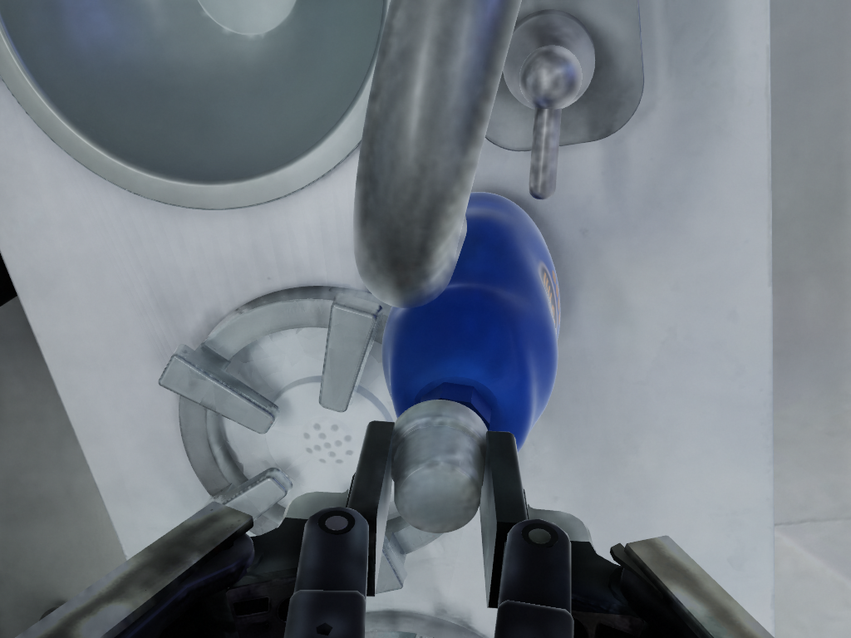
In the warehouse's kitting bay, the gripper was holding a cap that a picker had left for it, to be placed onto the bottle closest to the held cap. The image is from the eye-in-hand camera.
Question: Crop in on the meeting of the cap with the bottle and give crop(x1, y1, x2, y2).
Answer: crop(360, 350, 510, 500)
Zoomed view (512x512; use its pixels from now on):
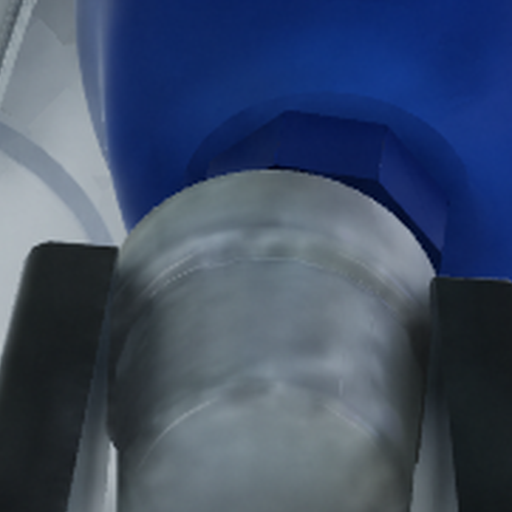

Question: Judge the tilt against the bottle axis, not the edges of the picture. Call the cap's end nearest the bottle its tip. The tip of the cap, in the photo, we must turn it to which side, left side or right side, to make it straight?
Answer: right

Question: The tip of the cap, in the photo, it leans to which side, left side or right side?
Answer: left

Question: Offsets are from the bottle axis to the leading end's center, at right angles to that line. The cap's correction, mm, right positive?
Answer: 2.2 mm

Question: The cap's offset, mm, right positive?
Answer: -2.2 mm

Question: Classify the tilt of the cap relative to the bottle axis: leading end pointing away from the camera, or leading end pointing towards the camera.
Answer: away

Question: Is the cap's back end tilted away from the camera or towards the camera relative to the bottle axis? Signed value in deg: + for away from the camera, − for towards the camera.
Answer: -1.8
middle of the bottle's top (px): [311, 278]
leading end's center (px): [271, 315]
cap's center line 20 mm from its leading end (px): [266, 481]
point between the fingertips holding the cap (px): [268, 383]
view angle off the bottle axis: 33.2 degrees
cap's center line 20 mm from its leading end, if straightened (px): [232, 482]
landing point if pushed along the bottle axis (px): [281, 276]
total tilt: 6.5 degrees
